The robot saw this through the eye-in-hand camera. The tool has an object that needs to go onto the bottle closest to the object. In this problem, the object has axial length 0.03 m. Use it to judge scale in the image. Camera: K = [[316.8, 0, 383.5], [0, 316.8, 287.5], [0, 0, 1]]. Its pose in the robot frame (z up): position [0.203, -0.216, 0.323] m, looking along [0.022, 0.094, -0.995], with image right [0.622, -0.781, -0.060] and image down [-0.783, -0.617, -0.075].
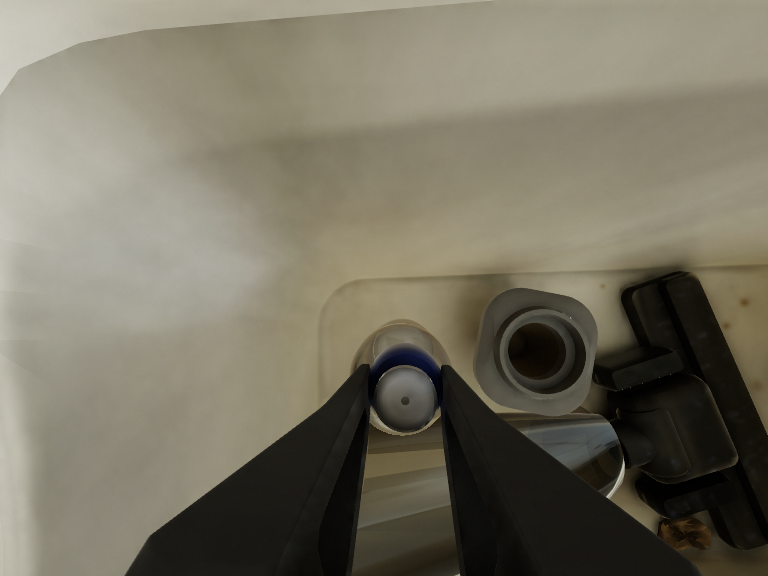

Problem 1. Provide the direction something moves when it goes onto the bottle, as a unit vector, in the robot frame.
[0.00, 0.00, -1.00]
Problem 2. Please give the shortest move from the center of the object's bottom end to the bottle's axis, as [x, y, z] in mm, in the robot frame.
[-10.3, -5.7, 0.0]
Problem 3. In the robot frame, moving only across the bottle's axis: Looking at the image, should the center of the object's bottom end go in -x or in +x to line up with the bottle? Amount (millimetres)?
-x, 10.3 mm
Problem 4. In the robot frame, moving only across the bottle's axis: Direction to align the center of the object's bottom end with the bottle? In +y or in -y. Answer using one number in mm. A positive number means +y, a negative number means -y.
-5.7
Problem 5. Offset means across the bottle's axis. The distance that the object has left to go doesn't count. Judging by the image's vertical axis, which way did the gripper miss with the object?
Up
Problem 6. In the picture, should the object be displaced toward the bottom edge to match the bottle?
Yes
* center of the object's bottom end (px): x=405, y=378
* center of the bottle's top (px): x=400, y=405
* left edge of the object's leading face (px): x=370, y=377
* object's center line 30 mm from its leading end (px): x=405, y=400
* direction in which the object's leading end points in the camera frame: [0.07, 0.07, 1.00]
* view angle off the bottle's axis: 16 degrees
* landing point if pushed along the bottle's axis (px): x=405, y=375
